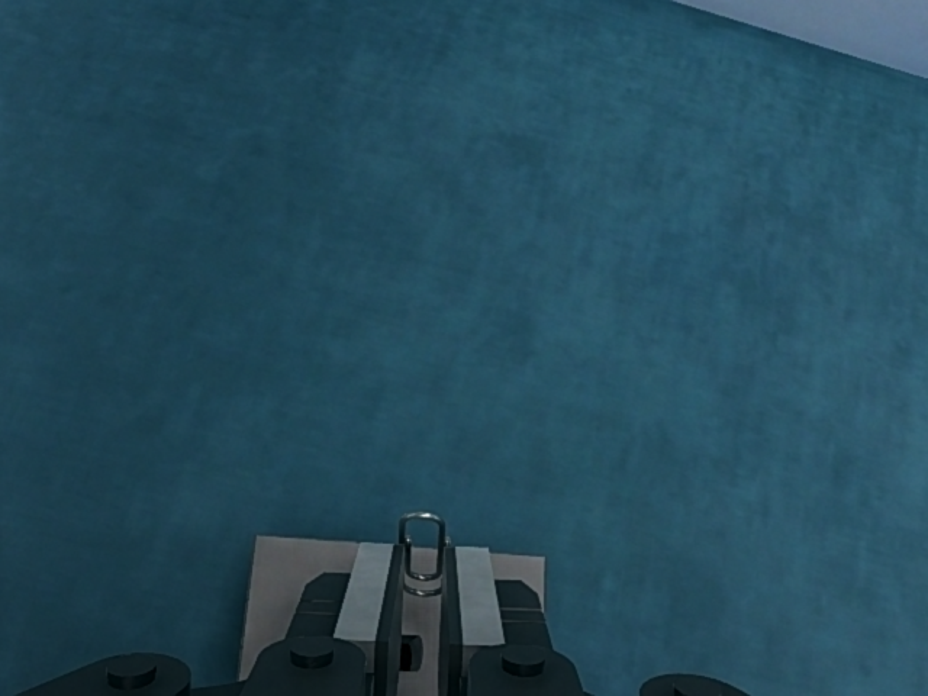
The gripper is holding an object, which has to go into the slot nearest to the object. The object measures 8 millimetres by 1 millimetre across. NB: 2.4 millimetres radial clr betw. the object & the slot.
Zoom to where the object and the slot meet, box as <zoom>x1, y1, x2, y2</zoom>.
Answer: <zoom>310, 476, 530, 696</zoom>
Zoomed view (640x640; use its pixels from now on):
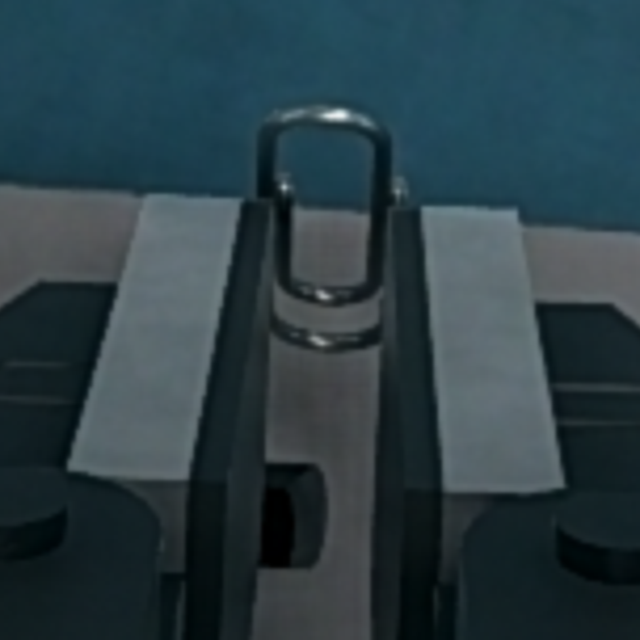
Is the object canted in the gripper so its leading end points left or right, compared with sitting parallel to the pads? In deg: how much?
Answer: 0°
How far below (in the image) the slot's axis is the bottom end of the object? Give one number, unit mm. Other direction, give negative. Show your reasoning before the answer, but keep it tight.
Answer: Leading end at (326, 346), slot at (216, 511)
Gap along the axis ≈ 3.3 mm
Pushed straight in, it lands at (319, 353)
Its miss has a component of 159.6 px up in the image
Scale that way ≈ 17.69 px/mm
Offset = 159.6 / 17.69 = 9.0 mm
Answer: -9.0
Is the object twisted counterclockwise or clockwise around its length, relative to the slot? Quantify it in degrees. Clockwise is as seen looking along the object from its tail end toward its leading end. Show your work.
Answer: Across its leading end, its midline runs from (273, 342) to (378, 350)
Matched to the slot, that would run from (273, 344) to (379, 347)
So it's rolled about 3° clockwise
Answer: clockwise, 3°
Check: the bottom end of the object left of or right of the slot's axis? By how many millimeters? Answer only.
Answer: right, 5.8 mm
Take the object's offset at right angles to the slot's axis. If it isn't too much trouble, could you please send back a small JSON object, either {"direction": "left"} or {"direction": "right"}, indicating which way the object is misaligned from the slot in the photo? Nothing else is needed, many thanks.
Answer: {"direction": "right"}
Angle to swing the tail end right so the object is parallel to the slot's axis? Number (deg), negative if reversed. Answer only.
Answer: +6
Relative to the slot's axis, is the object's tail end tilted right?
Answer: no
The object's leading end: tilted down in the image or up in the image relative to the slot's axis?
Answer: down
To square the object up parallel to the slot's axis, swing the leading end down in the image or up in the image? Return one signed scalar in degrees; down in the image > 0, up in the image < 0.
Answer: -17
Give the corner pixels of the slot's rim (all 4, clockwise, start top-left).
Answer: (108, 451), (330, 465), (323, 571), (99, 558)
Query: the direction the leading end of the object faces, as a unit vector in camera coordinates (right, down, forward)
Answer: [-0.04, 0.61, 0.79]
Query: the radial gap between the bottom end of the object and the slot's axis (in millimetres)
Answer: 10.8 mm
